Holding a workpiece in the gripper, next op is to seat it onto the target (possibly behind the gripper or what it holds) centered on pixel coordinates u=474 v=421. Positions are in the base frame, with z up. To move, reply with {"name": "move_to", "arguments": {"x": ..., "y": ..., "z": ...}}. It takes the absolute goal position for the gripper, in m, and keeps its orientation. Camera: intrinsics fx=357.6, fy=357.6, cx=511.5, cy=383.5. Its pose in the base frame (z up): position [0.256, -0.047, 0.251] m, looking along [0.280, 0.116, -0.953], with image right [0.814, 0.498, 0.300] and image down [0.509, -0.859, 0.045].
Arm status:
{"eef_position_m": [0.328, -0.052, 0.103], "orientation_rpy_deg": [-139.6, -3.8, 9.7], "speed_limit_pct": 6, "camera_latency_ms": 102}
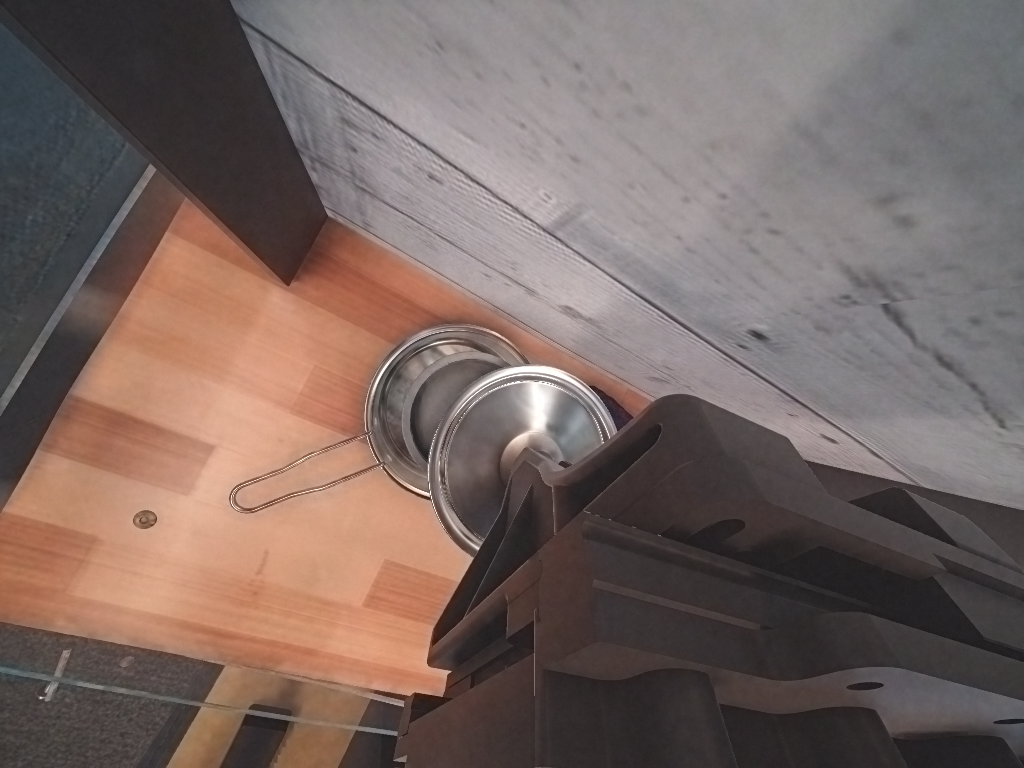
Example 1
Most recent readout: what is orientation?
[-139.6, -3.8, 9.7]
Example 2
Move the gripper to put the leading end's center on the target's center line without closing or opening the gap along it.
{"name": "move_to", "arguments": {"x": 0.296, "y": -0.047, "z": 0.103}}
